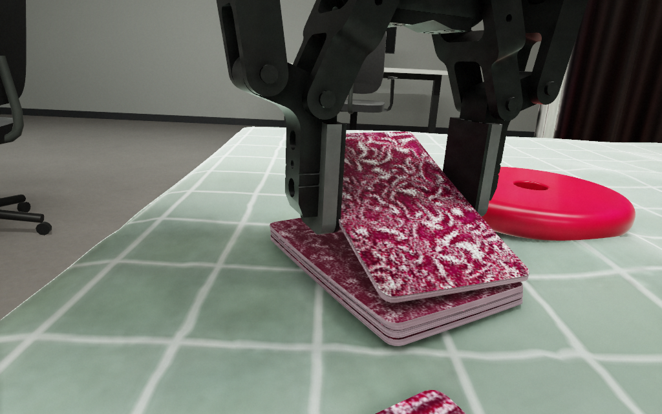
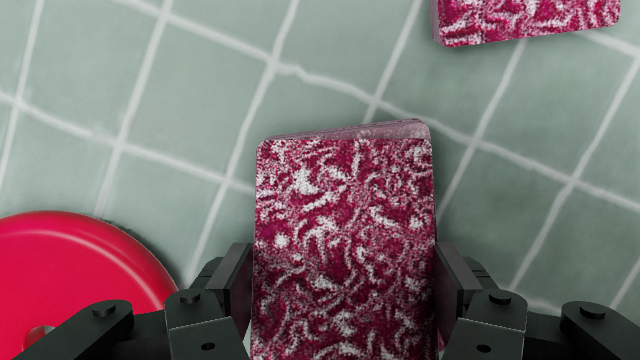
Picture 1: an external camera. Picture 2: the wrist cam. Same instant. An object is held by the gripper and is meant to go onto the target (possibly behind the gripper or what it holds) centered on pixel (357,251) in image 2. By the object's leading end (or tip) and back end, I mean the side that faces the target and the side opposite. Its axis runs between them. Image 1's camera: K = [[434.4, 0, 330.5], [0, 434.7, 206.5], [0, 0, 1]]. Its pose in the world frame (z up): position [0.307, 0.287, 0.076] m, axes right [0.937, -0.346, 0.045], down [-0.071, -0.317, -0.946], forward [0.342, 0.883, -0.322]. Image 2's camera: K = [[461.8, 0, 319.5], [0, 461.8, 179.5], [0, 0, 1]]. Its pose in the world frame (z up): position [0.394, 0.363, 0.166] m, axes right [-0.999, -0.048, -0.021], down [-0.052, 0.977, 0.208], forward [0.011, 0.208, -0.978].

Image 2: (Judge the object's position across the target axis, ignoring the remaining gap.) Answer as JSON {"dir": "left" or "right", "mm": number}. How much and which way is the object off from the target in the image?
{"dir": "left", "mm": 6.0}
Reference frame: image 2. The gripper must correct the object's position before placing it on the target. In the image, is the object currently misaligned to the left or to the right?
To the left
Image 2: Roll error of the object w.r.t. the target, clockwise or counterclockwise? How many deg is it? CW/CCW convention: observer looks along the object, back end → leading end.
clockwise, 7°
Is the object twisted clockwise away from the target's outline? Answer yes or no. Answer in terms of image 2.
Yes
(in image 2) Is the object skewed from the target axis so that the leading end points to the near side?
no
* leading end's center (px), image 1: (399, 202)
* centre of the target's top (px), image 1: (380, 250)
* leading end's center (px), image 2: (342, 272)
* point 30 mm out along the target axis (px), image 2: (363, 287)
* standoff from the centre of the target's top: 18.6 mm
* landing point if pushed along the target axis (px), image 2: (340, 251)
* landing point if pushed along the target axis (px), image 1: (394, 248)
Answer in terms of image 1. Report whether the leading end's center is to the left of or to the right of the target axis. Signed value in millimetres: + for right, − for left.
5.1
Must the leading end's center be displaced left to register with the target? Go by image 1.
yes
